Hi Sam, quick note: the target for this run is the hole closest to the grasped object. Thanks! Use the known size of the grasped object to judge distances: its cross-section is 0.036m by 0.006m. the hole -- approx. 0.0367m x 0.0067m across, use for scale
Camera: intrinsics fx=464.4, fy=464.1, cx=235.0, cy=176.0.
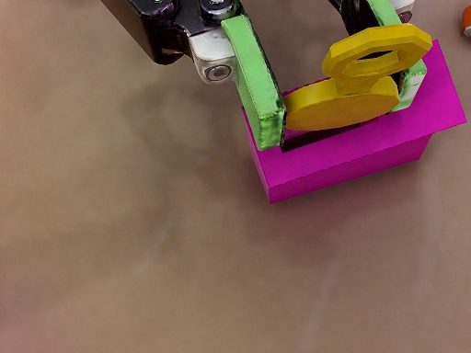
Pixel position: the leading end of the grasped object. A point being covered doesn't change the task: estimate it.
[325, 121]
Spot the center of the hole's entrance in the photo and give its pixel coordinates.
[327, 128]
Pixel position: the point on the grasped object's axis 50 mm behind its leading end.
[367, 65]
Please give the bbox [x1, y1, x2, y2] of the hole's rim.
[276, 102, 379, 153]
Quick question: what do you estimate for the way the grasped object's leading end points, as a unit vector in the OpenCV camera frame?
[-0.02, 0.16, 0.99]
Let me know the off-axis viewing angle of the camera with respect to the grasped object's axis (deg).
20°
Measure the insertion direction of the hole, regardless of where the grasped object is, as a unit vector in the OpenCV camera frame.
[0.06, 0.03, 1.00]
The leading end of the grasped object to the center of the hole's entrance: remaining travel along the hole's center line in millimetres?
Can't tell exactly from nearly end-on: roughly 0 to 16 mm. A look from the side would settle it.
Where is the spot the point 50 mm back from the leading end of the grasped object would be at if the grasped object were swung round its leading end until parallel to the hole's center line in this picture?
[351, 91]
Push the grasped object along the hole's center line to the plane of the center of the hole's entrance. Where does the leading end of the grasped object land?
[323, 122]
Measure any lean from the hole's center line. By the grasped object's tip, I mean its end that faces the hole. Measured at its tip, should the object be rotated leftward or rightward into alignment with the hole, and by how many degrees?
Rightward, 5°
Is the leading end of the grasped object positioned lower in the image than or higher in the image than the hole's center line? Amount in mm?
Higher, 2 mm
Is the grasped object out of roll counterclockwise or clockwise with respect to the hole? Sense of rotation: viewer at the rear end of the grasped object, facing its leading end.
Clockwise
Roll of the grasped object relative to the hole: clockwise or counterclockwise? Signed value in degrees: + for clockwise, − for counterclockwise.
11
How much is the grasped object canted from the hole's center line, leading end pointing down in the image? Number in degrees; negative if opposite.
8
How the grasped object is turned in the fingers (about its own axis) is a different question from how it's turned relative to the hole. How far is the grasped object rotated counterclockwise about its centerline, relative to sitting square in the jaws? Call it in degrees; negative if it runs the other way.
-10
